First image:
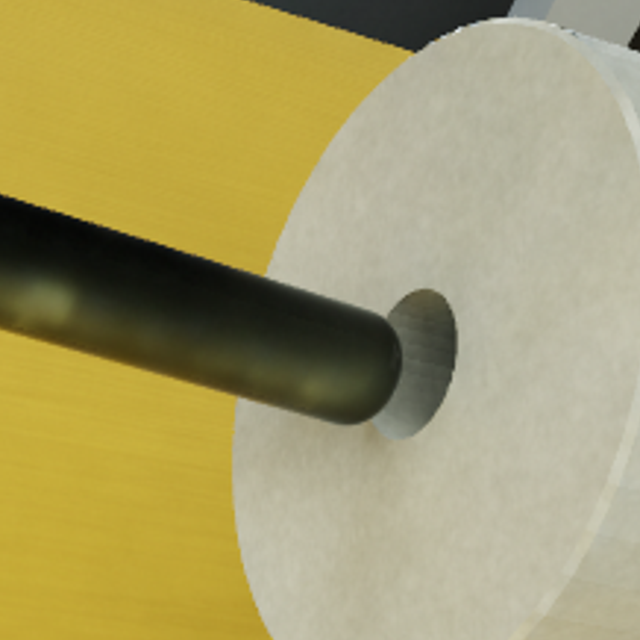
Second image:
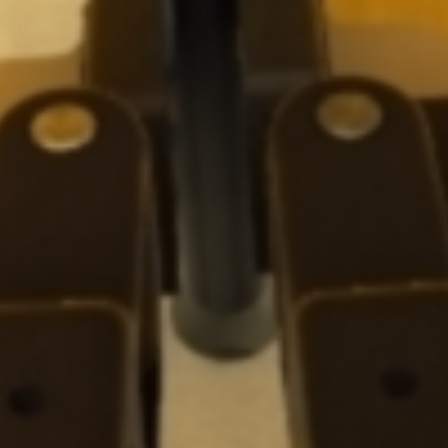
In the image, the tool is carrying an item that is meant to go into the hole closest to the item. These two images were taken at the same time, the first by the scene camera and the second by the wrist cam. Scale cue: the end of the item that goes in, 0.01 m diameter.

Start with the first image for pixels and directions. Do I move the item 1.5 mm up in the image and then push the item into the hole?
Not yet. Tilt the item's tail end 2.9 degrees down in the image and 2.8 degrees away from the camera, pivoting on its leading end. Then make that move, and slide it straight in.

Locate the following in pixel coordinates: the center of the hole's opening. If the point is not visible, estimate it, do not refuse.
(410,364)

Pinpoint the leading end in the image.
(379,375)

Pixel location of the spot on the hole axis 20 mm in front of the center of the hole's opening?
(205,315)

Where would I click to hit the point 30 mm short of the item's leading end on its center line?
(76,285)

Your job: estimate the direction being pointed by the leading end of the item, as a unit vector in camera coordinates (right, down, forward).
[0.88, 0.20, 0.43]

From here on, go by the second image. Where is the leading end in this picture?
(226,286)

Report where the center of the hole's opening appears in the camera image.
(227,310)

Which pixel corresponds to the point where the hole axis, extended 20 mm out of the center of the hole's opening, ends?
(224,201)

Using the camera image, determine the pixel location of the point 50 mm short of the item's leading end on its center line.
(206,12)

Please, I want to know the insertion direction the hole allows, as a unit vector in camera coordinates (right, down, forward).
[0.02, 0.76, 0.65]

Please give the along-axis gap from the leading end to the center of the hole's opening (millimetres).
2.2 mm

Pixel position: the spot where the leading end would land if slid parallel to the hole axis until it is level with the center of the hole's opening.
(226,297)

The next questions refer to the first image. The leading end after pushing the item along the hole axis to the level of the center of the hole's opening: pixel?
(401,380)

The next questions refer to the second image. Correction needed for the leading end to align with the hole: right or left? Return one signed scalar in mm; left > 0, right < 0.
-0.1
